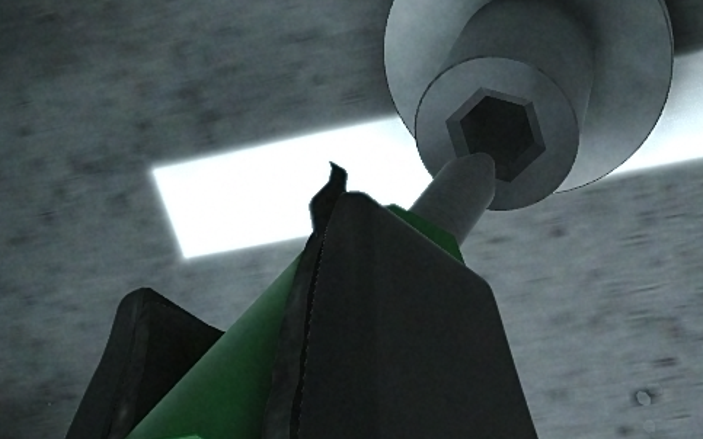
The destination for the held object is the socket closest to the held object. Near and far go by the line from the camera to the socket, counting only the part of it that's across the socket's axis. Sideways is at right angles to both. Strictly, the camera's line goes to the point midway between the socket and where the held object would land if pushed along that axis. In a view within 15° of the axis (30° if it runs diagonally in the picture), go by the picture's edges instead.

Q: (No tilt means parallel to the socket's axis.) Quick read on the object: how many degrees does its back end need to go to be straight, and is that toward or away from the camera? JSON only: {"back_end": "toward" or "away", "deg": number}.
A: {"back_end": "toward", "deg": 3}
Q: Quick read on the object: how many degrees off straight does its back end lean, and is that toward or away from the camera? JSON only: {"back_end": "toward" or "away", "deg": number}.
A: {"back_end": "away", "deg": 3}
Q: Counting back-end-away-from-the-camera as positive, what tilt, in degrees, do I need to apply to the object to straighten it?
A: -3 degrees
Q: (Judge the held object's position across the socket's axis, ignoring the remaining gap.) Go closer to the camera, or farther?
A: Farther.
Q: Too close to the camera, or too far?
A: Too close.
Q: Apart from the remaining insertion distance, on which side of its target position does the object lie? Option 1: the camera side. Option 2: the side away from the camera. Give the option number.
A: 1
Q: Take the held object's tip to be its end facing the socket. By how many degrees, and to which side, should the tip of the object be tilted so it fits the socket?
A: 7° to the left
